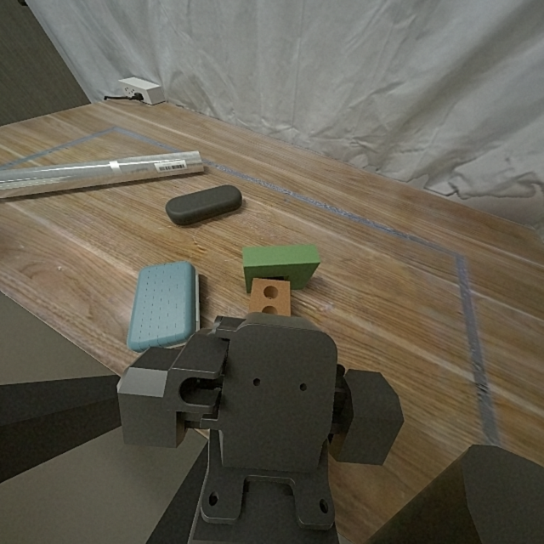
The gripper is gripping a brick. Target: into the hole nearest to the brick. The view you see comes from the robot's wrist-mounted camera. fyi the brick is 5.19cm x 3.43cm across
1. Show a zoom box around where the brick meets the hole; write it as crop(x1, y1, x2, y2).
crop(220, 240, 320, 340)
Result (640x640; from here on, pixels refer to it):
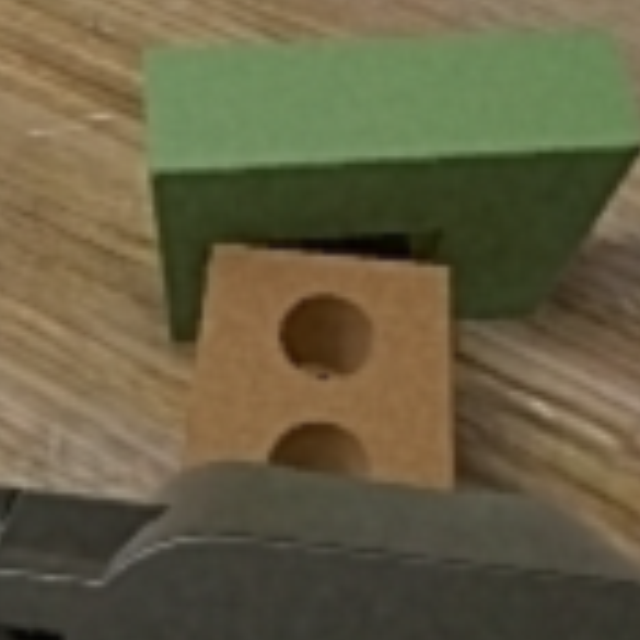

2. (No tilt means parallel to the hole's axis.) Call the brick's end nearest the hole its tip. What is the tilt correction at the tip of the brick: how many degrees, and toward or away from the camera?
7° toward the camera

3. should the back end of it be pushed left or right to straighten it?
right

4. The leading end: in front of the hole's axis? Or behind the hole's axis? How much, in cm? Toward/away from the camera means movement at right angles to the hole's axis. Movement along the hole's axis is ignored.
Unclear from this view: probably between 1.40 cm in front and 0.00 cm. A closer look or another angle would help.

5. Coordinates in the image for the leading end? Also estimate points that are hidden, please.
[324, 292]

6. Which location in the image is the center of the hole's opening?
[320, 272]

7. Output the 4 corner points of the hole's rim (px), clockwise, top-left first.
[205, 245], [444, 229], [418, 295], [208, 311]

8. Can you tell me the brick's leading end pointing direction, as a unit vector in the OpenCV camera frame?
[0.05, -0.81, 0.58]

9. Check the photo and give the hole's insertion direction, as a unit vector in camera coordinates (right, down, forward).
[-0.12, -0.87, 0.48]

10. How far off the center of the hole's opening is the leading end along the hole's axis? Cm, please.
0.81 cm

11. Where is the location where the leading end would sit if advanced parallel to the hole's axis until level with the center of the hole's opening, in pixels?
[320, 261]

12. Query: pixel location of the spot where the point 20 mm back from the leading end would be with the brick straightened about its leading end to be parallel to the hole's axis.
[335, 374]
